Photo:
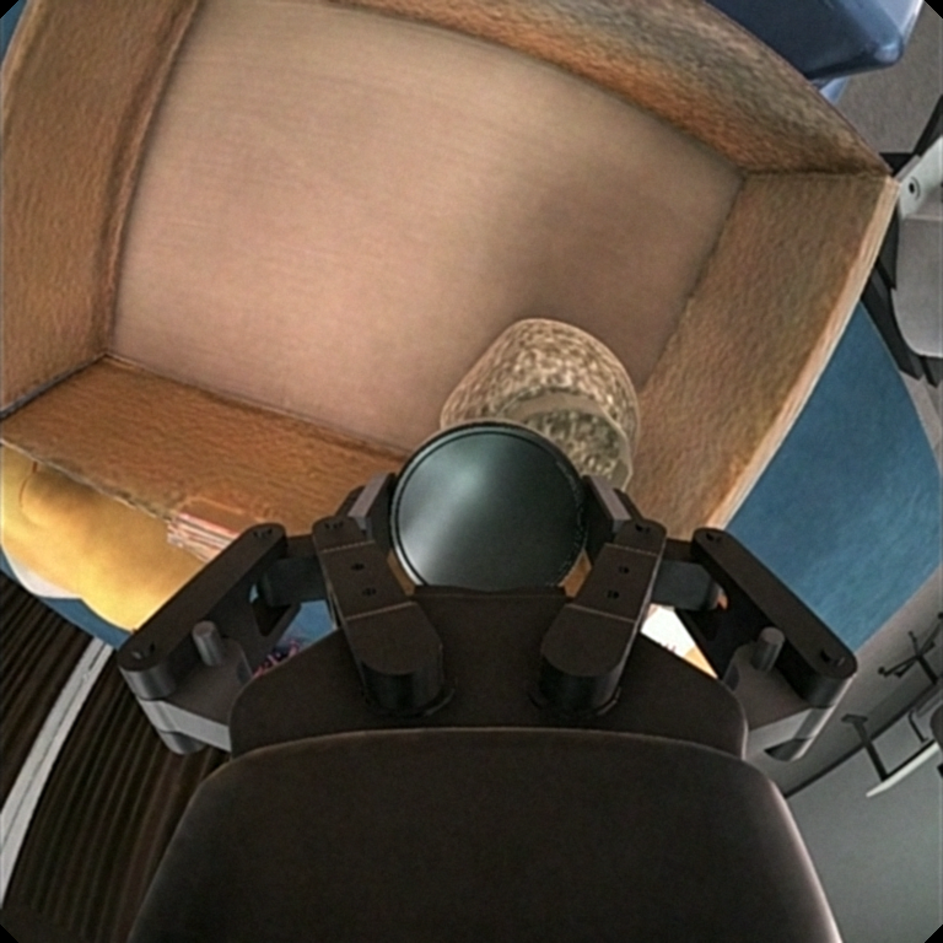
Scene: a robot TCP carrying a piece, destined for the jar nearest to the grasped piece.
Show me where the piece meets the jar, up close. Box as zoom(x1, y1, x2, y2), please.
zoom(250, 250, 750, 750)
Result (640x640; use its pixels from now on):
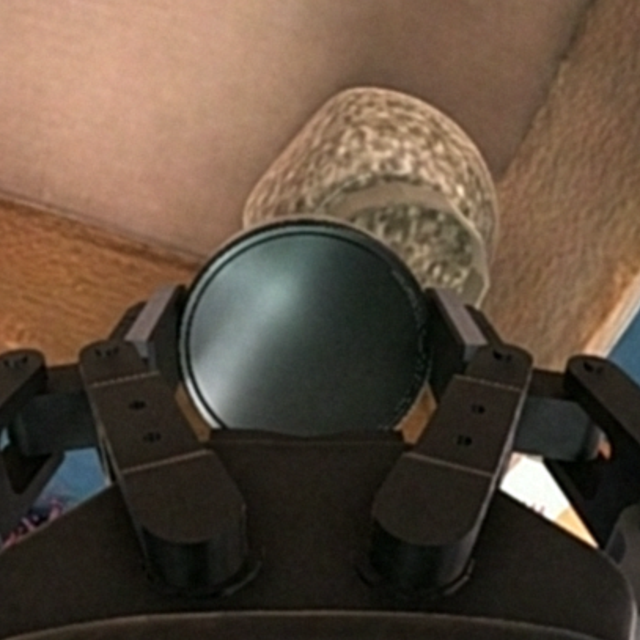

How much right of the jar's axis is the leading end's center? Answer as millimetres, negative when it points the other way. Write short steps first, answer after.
Leading end at x=304, y=332, jar at x=398, y=288
Gap along the axis ≈ 18.3 mm
Pushed straight on, it lands at x=301, y=297
Its miss has a component of 97.5 px left
Scale that way ≈ 3.31 px/mm
Offset = 97.5 / 3.31 = 29.5 mm
Final answer: -29.5

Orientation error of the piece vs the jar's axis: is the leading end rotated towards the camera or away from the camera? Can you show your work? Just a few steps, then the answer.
If it were straight, the piece would be seen about 35° from end-on
It's seen about 17° from end-on
Its back end leans 35 - 17 = 18° towards the camera, so its leading end points away from the camera
Final answer: Away

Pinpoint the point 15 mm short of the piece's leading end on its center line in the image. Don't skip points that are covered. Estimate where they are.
x=305, y=350

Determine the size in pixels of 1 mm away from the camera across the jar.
2.8

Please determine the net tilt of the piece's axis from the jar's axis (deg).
18 deg
